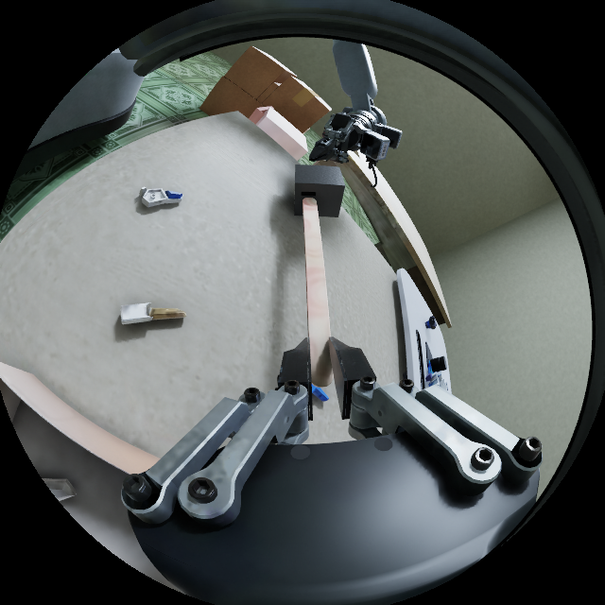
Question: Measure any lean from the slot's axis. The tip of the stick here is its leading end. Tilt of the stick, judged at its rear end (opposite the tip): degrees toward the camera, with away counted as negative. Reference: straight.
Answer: 2°
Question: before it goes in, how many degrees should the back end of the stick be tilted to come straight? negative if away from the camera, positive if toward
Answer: -2°
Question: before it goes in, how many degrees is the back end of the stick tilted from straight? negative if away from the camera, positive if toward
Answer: +2°
